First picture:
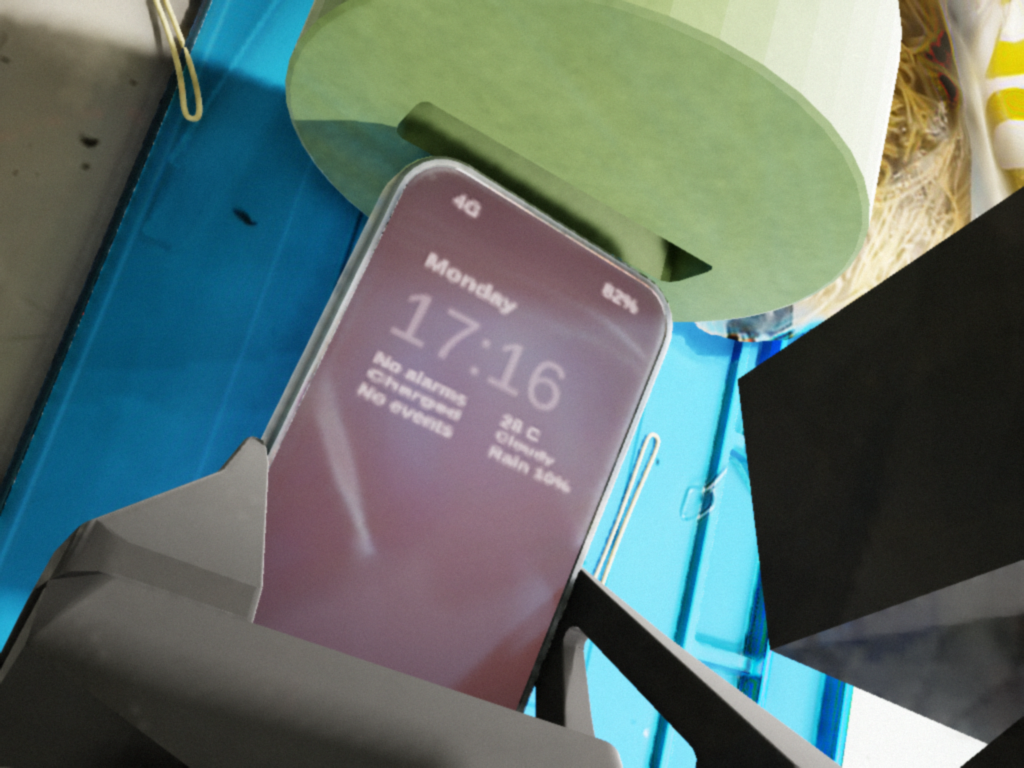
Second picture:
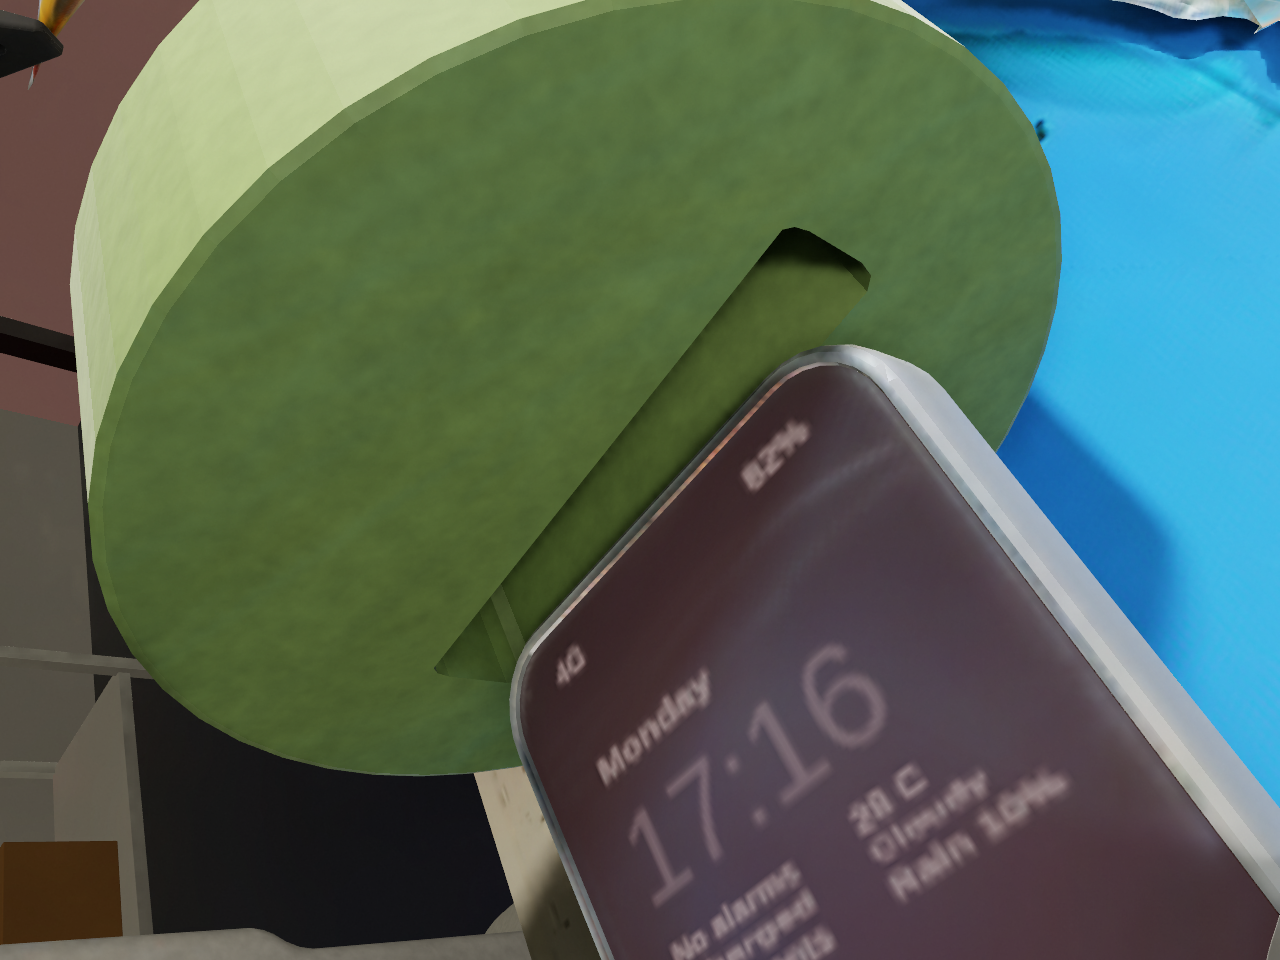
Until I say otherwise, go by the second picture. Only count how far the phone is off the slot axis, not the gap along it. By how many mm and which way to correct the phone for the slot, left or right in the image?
2 mm left

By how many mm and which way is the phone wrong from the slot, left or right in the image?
2 mm right

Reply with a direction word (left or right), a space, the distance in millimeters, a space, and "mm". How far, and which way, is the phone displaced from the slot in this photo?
right 2 mm

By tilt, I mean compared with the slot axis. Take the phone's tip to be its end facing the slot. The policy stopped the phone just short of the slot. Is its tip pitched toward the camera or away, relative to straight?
Its tip is pitched toward the camera.

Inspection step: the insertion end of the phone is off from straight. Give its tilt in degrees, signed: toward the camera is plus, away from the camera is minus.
8°

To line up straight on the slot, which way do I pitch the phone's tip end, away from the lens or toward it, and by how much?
Away from the lens, 8°

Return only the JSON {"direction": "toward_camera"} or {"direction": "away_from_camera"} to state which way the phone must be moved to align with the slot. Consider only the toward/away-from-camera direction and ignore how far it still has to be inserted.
{"direction": "toward_camera"}

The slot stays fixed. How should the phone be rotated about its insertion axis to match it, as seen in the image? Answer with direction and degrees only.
clockwise 2 degrees
